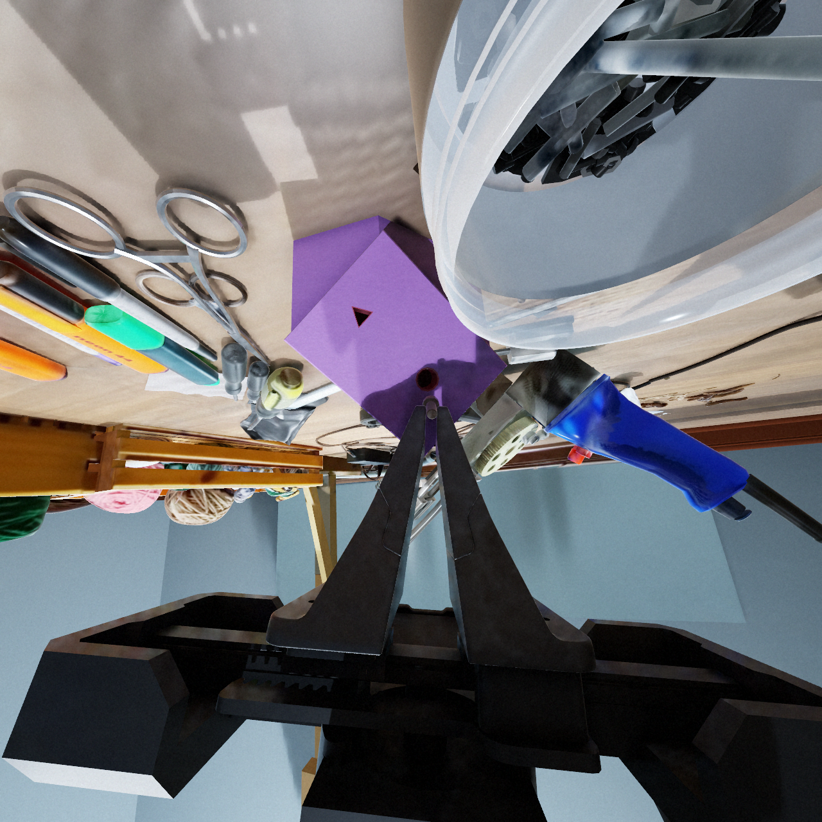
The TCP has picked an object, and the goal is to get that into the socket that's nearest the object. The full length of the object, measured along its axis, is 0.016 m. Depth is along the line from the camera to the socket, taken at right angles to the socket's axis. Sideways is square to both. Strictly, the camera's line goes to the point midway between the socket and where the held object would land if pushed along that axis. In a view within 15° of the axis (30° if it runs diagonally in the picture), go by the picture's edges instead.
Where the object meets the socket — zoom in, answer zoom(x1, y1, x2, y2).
zoom(360, 340, 470, 450)
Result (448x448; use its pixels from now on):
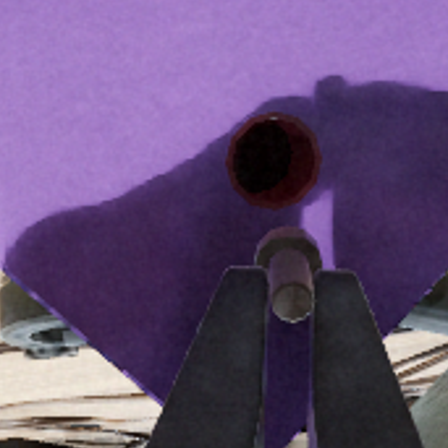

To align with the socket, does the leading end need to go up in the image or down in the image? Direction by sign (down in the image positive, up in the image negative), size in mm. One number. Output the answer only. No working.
-8.6

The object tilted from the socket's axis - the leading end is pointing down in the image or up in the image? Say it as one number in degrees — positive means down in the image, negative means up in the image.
-11

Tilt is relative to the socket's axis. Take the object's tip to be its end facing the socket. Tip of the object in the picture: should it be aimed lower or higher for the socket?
lower

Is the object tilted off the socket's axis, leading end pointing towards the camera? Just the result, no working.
No

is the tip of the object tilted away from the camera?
yes
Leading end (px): [287, 255]
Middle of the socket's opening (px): [274, 161]
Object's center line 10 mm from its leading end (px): [290, 282]
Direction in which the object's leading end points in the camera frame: [0.03, -0.28, 0.96]
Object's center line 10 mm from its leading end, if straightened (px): [314, 272]
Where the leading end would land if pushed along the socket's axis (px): [263, 241]
